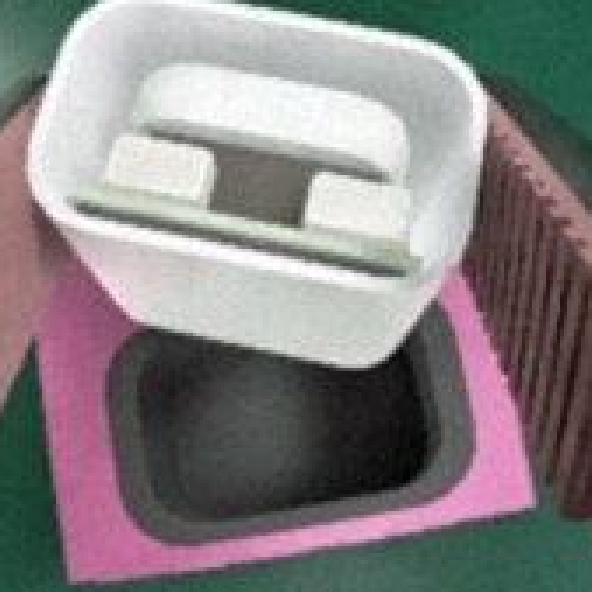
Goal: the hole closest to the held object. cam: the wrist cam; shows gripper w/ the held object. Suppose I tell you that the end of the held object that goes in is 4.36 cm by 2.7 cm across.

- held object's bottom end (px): (265, 261)
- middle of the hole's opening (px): (286, 413)
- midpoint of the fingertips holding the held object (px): (262, 149)
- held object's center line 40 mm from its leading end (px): (259, 151)
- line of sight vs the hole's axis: 7.1°
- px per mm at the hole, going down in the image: 6.5
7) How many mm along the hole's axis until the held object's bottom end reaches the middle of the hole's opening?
Hard to tell from nearly end-on: probably 1 to 16 mm. A look from the side would settle it.
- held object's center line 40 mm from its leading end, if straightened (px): (225, 160)
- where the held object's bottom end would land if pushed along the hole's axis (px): (273, 280)
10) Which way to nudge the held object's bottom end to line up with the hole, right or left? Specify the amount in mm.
right, 2.0 mm
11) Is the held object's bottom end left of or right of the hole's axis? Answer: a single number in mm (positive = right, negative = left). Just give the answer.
-2.0
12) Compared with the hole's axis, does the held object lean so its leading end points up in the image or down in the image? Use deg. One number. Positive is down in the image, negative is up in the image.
1.3
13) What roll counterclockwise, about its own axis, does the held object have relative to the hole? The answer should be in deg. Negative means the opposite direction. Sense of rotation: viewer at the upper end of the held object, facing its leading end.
-22.3
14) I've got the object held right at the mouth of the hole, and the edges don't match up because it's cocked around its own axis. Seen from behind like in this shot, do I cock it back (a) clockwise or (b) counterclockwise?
b
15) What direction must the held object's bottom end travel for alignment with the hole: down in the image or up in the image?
down
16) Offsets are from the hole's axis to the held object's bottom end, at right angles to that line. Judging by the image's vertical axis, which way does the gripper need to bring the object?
Down
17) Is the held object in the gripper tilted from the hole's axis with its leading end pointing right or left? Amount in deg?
left, 5.0°
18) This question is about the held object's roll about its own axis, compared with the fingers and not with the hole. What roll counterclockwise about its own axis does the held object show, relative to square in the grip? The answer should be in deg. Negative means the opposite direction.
-12.7
